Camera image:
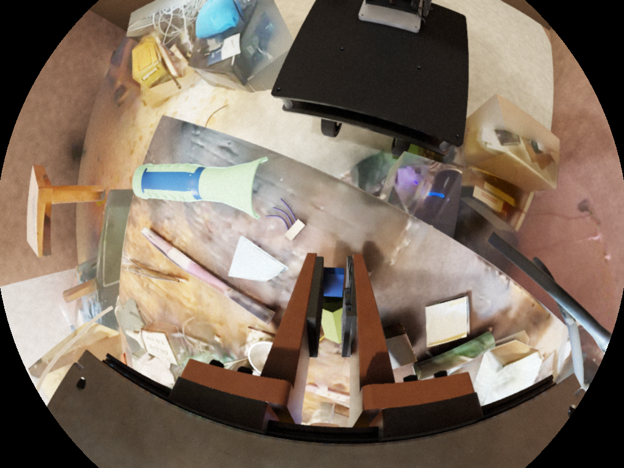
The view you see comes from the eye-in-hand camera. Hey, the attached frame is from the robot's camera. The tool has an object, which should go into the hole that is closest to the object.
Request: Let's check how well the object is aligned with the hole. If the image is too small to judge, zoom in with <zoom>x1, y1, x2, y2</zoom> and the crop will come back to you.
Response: <zoom>300, 250, 400, 350</zoom>
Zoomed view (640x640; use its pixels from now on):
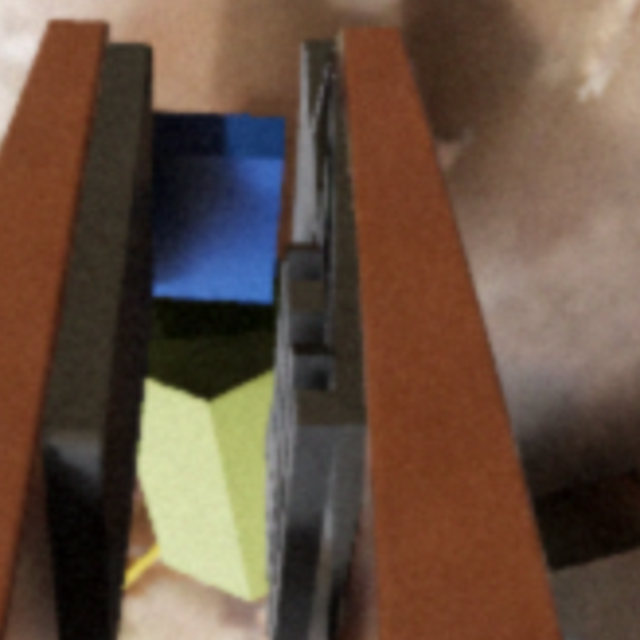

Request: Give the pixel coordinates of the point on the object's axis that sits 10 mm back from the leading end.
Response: x=212, y=203

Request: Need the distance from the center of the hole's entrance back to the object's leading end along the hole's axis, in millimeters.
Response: 6.2

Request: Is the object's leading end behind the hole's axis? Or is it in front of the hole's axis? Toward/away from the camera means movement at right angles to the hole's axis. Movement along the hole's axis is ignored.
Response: In front

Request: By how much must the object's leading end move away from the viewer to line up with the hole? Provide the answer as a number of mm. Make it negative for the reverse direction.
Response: +2.0

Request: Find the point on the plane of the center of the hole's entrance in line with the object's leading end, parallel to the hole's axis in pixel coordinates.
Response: x=220, y=332

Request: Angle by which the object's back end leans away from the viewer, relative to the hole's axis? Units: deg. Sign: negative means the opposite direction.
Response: -13

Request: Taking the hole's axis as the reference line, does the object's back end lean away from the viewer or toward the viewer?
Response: Toward

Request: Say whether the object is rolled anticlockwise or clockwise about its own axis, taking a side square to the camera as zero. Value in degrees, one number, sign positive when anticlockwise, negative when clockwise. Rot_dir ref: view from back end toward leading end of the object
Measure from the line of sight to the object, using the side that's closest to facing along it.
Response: -3

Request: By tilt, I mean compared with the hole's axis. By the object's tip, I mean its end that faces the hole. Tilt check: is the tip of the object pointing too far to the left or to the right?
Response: left

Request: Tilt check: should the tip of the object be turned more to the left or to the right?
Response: right

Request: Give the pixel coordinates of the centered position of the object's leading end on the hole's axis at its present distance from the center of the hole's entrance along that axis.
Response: x=203, y=263

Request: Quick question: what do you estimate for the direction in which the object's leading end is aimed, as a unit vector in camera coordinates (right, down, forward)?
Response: [0.06, 0.77, 0.64]

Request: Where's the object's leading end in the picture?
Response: x=210, y=278

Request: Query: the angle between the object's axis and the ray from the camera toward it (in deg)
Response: 35

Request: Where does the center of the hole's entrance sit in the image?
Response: x=214, y=316
